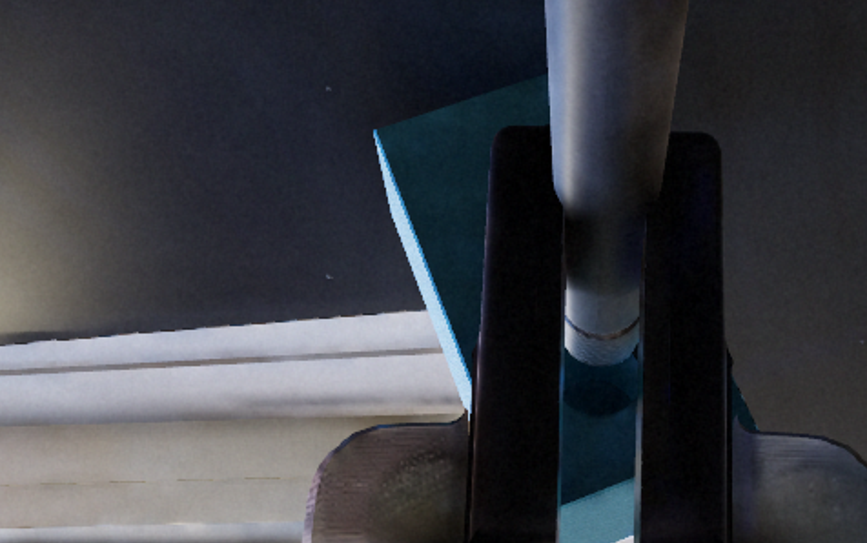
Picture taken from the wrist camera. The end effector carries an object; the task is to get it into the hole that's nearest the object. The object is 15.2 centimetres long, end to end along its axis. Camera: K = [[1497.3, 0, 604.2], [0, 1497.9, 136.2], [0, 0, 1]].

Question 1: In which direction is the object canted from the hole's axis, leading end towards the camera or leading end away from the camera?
Away

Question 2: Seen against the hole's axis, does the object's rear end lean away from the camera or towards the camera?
Towards

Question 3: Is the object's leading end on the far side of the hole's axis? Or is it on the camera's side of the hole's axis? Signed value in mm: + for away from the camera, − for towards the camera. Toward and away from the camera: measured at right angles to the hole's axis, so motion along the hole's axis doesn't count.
3.1

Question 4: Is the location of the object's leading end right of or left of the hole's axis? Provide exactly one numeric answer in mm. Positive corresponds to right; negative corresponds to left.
0.1
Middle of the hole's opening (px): (597, 375)
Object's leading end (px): (599, 331)
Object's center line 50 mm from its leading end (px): (607, 183)
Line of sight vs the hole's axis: 21°
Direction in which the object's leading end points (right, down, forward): [-0.02, 0.37, 0.93]
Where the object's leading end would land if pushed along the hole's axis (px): (598, 351)
